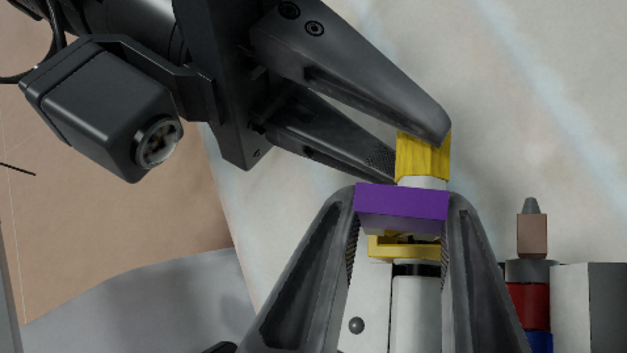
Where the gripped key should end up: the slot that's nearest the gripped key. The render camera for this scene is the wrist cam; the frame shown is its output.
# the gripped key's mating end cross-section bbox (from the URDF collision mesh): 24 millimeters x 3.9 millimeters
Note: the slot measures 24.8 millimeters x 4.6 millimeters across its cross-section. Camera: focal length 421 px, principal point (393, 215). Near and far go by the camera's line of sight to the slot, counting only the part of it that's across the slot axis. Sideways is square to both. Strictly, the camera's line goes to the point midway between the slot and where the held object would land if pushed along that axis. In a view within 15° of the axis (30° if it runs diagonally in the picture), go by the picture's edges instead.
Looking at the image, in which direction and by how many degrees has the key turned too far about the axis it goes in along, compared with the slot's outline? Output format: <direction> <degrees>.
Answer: clockwise 2
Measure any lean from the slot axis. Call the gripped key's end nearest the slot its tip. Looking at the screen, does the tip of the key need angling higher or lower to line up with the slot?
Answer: Higher
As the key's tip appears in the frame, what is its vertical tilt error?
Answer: Tip tilted down
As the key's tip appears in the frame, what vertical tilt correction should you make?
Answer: Tip tilted up
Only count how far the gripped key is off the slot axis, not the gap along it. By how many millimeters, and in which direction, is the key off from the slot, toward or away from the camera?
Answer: 1.9 mm away from the camera
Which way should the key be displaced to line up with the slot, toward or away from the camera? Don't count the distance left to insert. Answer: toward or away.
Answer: toward
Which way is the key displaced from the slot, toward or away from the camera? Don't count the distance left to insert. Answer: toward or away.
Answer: away
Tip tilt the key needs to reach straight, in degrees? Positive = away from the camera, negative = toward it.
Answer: -14°
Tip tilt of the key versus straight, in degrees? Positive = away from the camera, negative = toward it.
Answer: +14°
